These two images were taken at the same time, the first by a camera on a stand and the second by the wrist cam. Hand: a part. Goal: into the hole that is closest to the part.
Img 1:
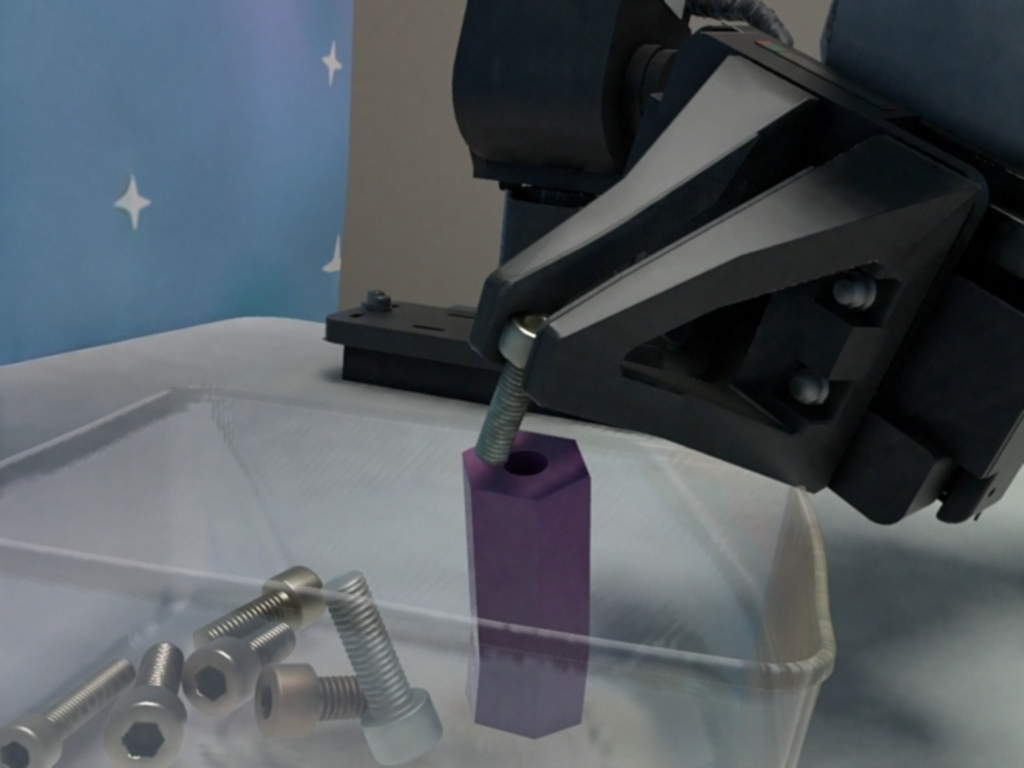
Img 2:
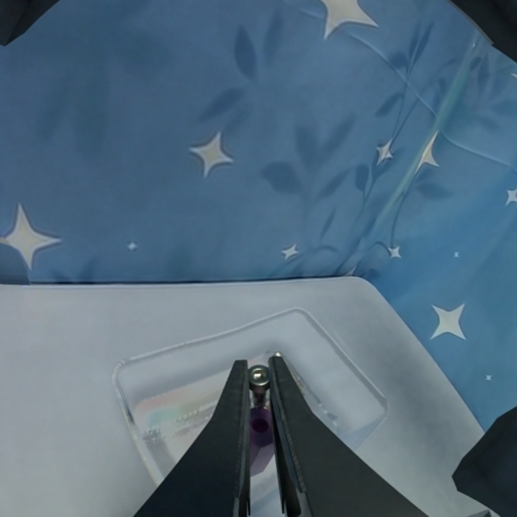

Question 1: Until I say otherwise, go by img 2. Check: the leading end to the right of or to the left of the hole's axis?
Left
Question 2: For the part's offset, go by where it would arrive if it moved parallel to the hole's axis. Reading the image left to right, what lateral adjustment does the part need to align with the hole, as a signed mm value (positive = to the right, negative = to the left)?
+3.9 mm
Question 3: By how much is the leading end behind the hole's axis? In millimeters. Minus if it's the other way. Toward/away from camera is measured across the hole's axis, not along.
7.9
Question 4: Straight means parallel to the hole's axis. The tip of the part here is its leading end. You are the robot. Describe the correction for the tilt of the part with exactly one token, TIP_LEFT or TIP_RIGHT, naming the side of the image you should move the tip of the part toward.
TIP_LEFT
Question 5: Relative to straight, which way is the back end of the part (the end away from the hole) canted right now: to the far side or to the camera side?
Camera side
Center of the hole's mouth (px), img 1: (525, 463)
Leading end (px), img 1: (489, 457)
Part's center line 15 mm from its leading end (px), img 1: (516, 385)
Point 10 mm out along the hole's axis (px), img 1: (524, 414)
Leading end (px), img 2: (259, 403)
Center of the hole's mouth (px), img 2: (260, 425)
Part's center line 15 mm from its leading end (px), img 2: (259, 389)
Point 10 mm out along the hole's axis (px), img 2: (265, 413)
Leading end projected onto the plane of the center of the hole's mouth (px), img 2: (256, 410)
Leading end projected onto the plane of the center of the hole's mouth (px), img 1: (490, 484)
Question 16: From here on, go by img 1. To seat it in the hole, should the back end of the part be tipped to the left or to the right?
left
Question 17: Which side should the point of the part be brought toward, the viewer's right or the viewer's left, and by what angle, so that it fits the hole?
The viewer's right, 19°
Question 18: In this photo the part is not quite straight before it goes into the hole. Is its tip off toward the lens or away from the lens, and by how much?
Away from the lens, 2°
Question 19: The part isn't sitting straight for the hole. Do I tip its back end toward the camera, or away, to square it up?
Away
